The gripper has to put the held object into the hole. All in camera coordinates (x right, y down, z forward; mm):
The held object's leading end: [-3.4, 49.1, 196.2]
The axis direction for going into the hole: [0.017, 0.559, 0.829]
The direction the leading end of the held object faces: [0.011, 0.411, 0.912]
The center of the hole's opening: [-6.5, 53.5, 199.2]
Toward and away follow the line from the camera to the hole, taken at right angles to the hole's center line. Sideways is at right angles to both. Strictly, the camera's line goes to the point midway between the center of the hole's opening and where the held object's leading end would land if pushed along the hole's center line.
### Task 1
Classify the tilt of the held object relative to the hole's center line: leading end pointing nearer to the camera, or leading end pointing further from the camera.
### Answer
Further
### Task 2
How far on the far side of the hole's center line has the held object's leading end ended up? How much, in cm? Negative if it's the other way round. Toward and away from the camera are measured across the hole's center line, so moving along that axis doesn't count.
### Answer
0.2
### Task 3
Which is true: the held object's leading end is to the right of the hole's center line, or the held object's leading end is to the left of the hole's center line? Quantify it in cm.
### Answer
Right, 0.3 cm
